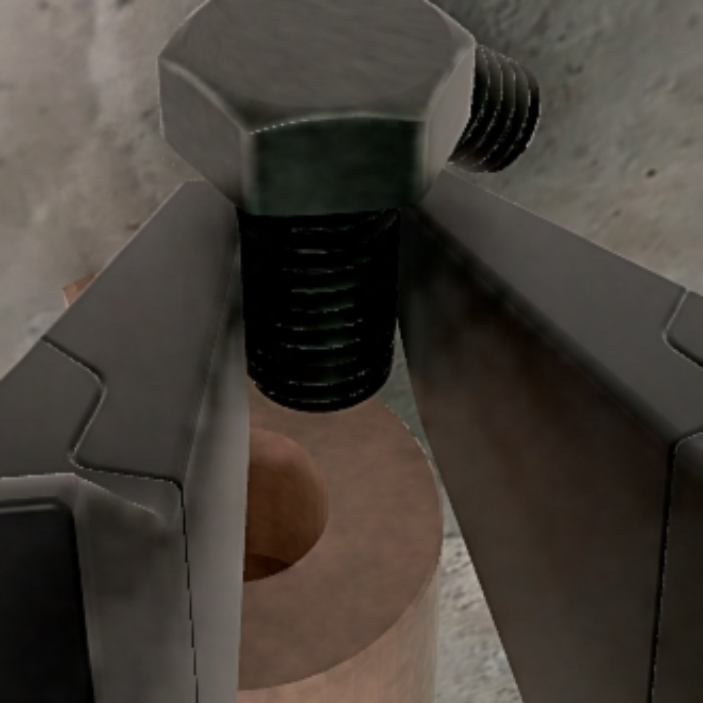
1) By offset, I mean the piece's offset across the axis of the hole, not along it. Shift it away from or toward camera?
Away
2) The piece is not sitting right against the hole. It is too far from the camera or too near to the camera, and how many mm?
Too near to the camera, by 4.1 mm.
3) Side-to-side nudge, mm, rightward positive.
-8.6 mm
